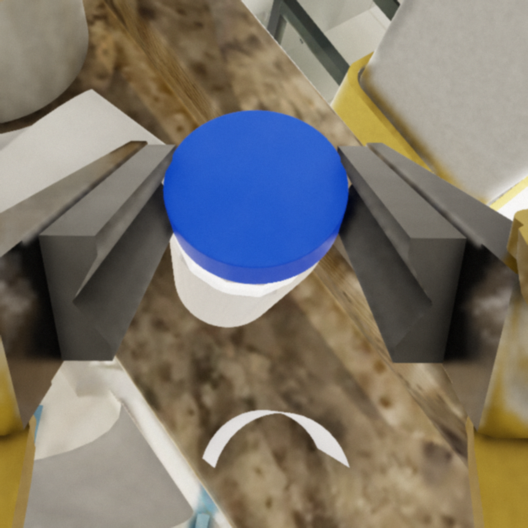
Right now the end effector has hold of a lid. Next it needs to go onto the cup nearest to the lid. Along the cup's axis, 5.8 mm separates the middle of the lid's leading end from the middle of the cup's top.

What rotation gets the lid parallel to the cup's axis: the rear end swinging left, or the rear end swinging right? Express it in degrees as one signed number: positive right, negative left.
11.2
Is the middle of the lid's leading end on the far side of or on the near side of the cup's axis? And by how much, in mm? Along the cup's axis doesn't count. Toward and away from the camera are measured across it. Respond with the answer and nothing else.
2.8 mm to the far side
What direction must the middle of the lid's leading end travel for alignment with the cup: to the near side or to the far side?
near side
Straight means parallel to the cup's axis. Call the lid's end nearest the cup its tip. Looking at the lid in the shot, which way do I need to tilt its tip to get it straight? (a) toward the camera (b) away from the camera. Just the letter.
b
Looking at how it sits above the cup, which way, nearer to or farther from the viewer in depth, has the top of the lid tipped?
Away from the viewer
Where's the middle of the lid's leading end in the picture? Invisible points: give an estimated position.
(256, 203)
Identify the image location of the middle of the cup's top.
(248, 221)
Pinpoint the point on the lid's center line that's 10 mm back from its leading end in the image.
(256, 182)
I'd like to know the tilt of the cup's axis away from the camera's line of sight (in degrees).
24.6
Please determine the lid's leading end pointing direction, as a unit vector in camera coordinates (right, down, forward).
[-0.01, 0.40, 0.92]
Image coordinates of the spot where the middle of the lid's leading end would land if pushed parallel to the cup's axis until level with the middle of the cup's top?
(252, 212)
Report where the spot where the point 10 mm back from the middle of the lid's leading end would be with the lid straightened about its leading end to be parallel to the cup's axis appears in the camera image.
(263, 186)
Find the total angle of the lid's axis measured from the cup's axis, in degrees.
11.4
